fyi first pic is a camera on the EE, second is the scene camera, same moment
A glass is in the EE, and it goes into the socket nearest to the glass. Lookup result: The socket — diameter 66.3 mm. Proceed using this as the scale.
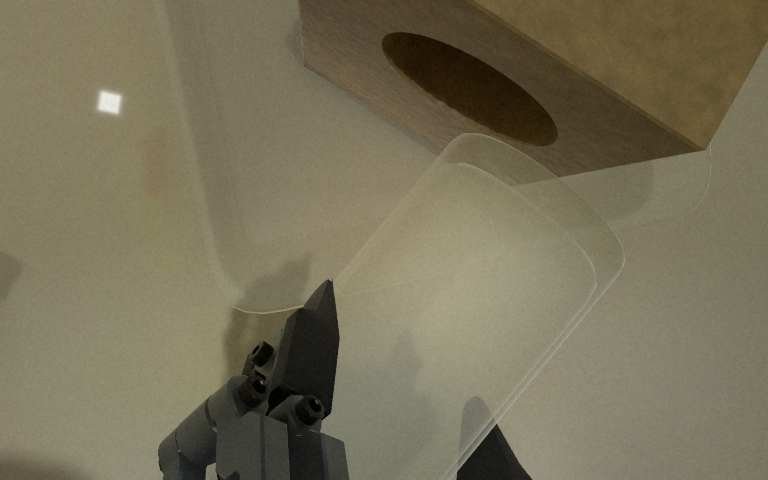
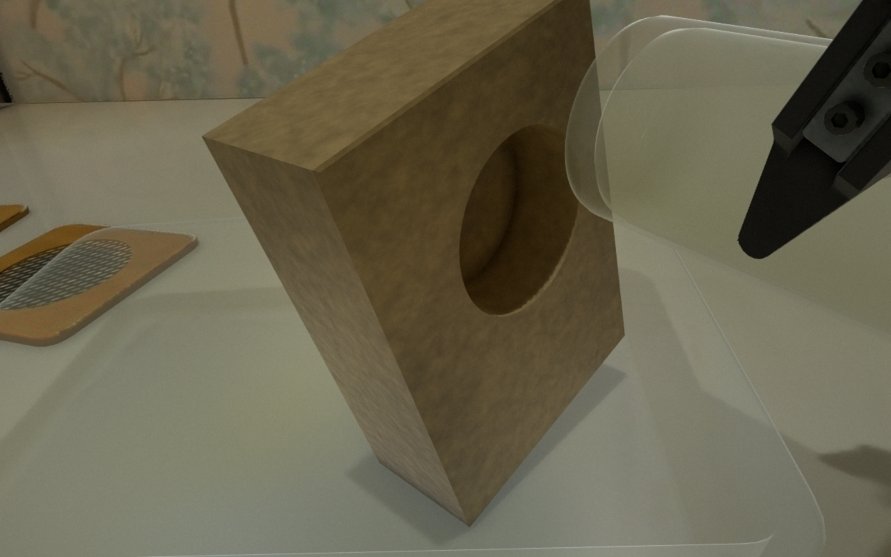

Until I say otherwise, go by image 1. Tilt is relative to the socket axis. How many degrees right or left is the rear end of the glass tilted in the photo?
9.8° left.

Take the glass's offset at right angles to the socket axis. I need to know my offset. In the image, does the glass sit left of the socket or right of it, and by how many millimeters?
Right of it, 36.3 mm

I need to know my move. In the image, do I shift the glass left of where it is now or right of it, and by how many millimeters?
Left of it, 36.3 mm

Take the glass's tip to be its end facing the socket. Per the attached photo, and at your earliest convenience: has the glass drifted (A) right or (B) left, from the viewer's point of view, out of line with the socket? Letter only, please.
A

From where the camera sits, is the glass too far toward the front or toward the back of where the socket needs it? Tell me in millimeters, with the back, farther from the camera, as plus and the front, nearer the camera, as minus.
-18.6 mm

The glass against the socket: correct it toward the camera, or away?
away

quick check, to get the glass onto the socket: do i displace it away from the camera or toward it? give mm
away from the camera, 18.6 mm
